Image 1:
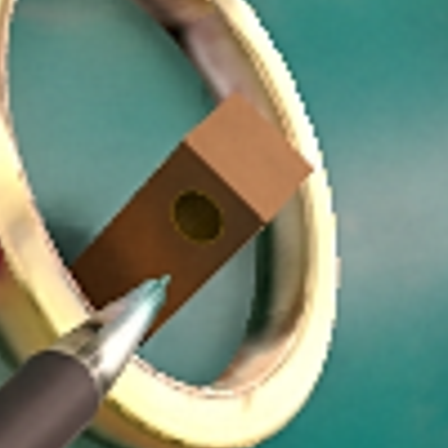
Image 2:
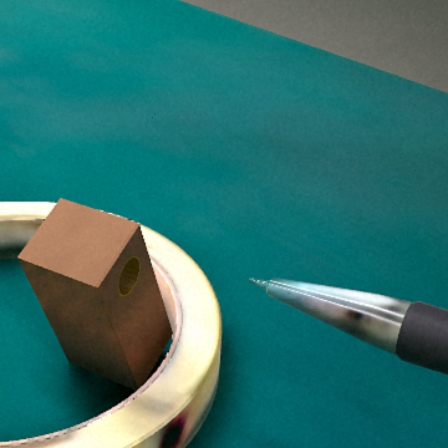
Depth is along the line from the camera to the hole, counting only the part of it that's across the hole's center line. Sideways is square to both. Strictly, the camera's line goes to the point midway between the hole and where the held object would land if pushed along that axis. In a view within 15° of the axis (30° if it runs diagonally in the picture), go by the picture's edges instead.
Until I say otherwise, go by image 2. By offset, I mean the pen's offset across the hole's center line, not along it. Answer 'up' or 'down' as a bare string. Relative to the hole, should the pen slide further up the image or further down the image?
down
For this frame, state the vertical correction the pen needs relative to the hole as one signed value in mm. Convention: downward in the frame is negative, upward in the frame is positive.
-6.5 mm
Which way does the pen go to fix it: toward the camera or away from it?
Away from the camera, 5.9 mm.
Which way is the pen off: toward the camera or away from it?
Toward the camera, 5.9 mm.
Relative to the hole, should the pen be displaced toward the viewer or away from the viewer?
Away from the viewer
